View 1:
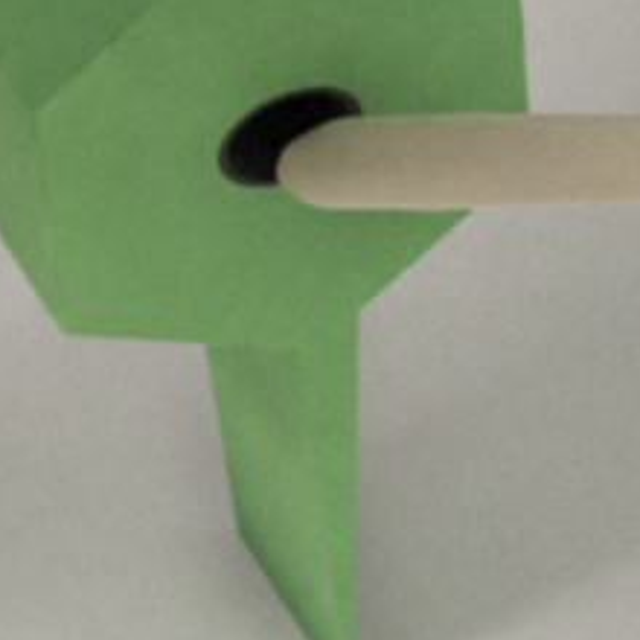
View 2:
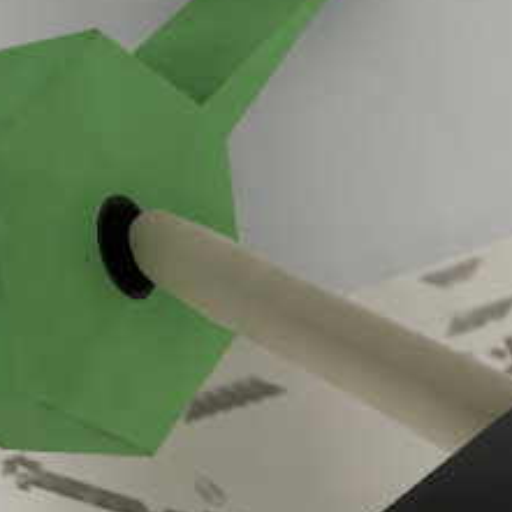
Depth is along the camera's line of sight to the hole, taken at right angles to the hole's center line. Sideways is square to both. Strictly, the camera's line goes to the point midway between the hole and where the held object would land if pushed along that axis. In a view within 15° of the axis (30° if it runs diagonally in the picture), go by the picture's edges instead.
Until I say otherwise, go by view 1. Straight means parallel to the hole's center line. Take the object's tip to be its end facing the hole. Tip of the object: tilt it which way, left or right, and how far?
22° to the right

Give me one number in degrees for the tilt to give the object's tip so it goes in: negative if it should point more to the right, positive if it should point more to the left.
-22°

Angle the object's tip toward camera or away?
toward

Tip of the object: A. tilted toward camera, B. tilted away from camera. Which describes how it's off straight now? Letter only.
B

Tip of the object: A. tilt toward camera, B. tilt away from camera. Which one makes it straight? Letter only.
A
